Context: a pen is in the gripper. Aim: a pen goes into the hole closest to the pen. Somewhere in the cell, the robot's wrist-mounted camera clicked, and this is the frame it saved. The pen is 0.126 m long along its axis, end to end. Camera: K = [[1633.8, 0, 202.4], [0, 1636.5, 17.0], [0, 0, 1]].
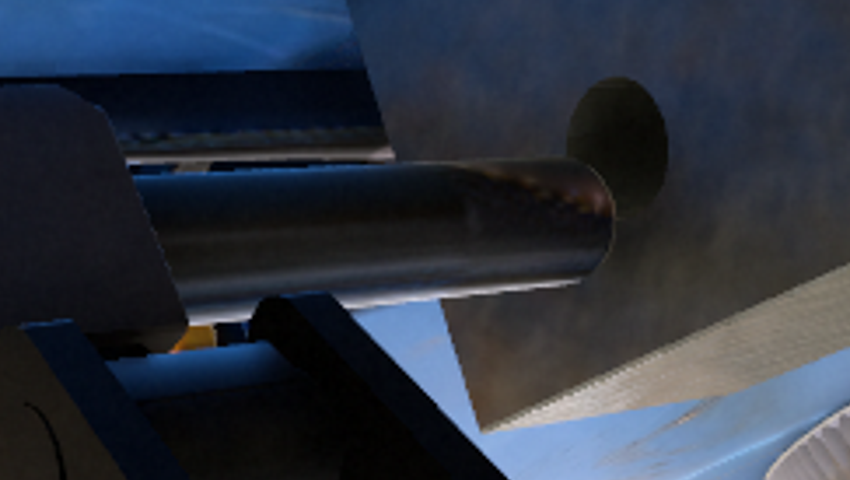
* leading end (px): [578, 218]
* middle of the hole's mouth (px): [614, 147]
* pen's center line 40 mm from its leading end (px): [194, 240]
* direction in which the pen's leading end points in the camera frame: [0.84, 0.03, 0.55]
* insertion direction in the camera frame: [0.84, 0.02, 0.55]
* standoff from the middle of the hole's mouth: 0.002 m
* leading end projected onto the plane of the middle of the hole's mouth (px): [597, 217]
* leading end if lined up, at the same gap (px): [595, 148]
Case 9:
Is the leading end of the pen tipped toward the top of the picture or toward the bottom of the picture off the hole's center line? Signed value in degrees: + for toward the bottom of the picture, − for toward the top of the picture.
1
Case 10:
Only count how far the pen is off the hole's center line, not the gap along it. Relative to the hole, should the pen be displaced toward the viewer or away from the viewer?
Toward the viewer
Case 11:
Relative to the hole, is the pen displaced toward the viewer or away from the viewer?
Away from the viewer
